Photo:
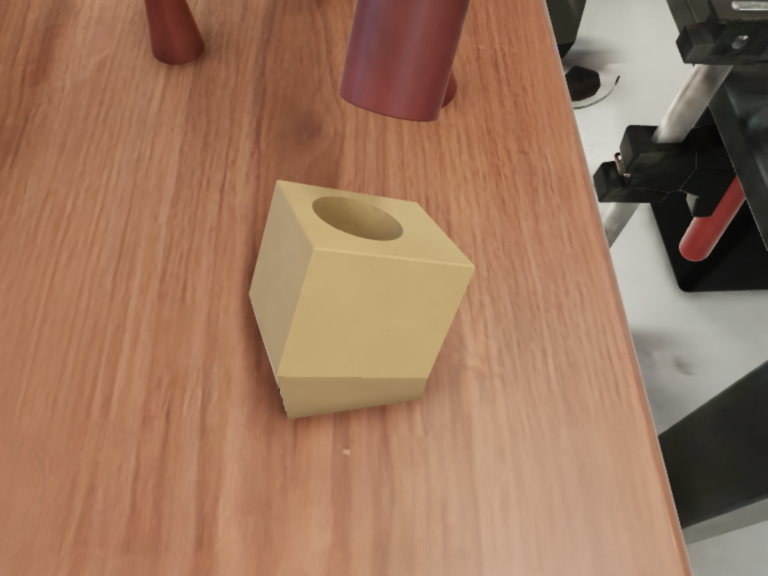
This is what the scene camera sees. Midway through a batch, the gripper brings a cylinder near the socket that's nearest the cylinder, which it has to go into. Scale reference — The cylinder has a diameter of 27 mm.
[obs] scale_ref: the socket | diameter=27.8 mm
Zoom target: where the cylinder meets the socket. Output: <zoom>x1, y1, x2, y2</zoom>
<zoom>220, 0, 560, 340</zoom>
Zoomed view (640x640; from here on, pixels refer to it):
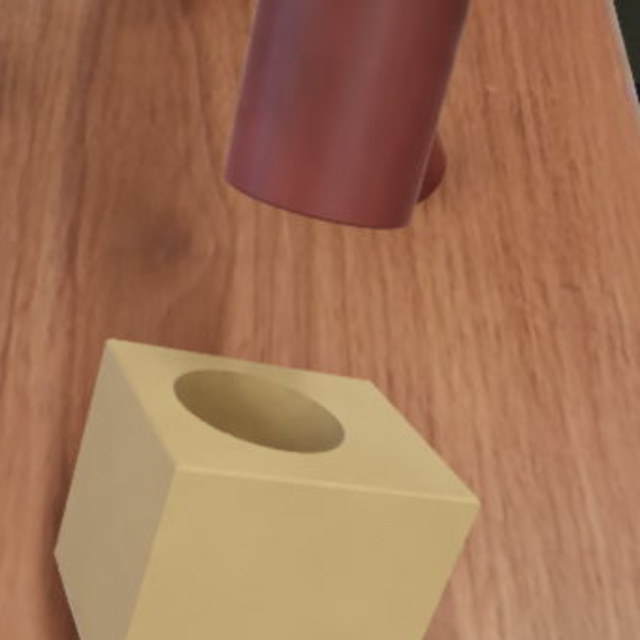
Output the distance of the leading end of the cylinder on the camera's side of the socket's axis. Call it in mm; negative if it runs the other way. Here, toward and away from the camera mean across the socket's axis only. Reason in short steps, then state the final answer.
Leading end at (317, 198), socket at (260, 409)
Gap along the axis ≈ 34.0 mm
Pushed straight in, it lands at (248, 415)
Its miss has a component of 9.3 px towards the camera
Scale that way ≈ 2.38 px/mm
Offset = 9.3 / 2.38 = 3.9 mm
So: 3.9
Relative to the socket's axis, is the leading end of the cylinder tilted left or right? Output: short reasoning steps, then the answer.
Leading end at (317, 198)
20 mm back along its center line: (352, 47)
If it were straight, that would be at (363, 51)
The difference has a component of 11.7 px left
At about 7.62 px/mm, that's 11.7 / 7.62 = 1.5 mm
Its tail end leans asin(1.5 / 20) = 4° that way, so its leading end points right
So: Right
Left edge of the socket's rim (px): (174, 381)
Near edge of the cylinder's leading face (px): (310, 218)
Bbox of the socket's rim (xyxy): [173, 369, 344, 453]
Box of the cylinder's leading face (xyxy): [222, 169, 410, 230]
